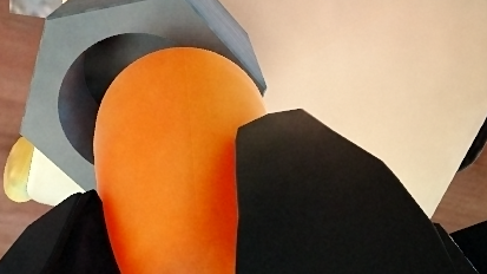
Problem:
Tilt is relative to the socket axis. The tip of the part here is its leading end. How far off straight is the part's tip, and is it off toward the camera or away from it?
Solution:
4.2°, toward the camera

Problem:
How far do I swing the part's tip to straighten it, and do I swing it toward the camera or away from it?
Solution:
4.2°, away from the camera

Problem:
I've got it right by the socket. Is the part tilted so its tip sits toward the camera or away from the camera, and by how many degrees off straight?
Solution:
Tip toward the camera, 4.2°

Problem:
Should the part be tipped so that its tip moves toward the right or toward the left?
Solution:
Its tip should move toward the right.

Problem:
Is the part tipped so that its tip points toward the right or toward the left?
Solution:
Its tip points toward the left.

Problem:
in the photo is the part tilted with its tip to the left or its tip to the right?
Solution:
left

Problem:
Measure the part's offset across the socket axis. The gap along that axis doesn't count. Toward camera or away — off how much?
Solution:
1.7 mm toward the camera.

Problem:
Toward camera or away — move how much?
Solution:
1.7 mm away from the camera.

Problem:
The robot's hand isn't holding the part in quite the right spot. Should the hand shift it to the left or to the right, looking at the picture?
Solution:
It should shift it to the left.
